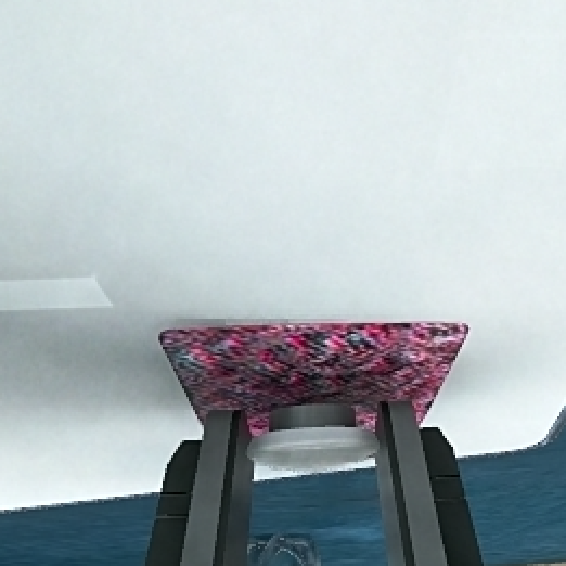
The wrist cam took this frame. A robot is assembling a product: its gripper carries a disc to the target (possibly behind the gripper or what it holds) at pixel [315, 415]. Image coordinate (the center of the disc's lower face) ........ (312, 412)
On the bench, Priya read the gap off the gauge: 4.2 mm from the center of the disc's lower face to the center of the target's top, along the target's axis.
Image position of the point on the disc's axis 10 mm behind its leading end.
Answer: (314, 459)

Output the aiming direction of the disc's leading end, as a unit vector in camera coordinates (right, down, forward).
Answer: [-0.06, -0.93, 0.36]

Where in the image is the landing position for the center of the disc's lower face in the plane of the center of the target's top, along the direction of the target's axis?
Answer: (312, 395)

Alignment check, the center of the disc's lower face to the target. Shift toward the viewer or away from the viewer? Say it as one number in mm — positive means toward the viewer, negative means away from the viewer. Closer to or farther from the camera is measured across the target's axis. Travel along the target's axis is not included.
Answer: -12.2

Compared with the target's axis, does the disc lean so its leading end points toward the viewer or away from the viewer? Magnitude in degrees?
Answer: 12° toward

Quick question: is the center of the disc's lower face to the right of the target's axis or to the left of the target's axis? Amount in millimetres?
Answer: 0.7 mm left
